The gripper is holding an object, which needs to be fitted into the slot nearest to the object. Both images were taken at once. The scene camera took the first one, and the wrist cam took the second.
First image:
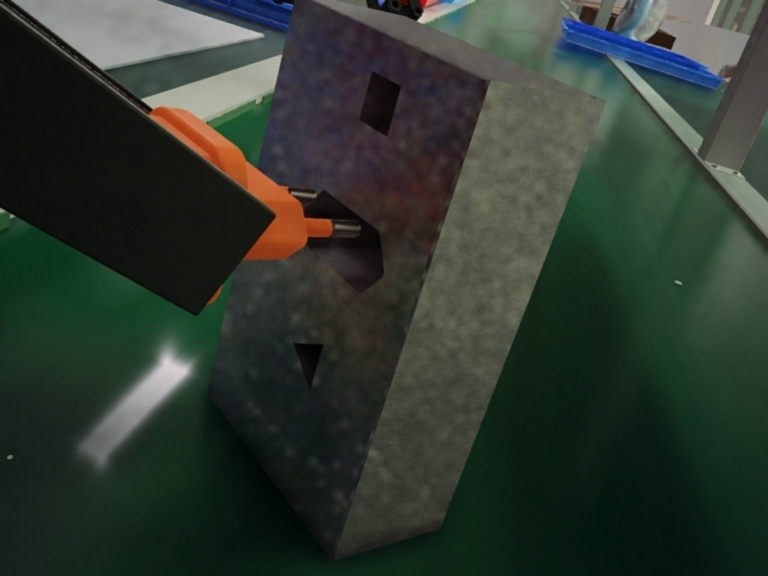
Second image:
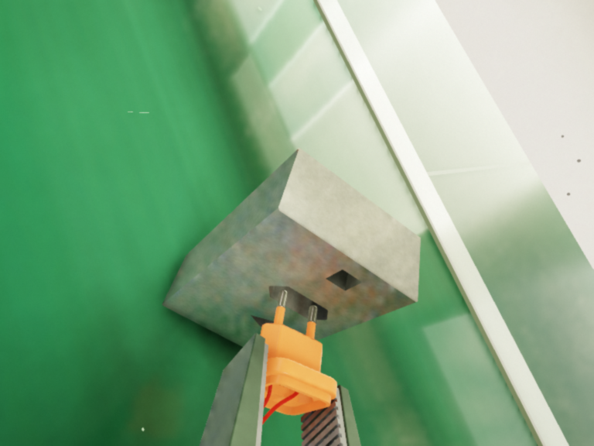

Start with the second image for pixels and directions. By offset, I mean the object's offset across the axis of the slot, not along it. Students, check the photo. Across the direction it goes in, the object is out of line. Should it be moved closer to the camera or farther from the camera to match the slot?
Farther
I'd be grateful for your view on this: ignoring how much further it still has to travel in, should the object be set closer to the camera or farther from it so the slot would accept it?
farther
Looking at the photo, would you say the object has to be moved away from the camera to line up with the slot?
Yes
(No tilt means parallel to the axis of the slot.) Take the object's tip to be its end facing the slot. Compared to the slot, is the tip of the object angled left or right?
Left.
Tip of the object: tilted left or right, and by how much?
Left by 5°
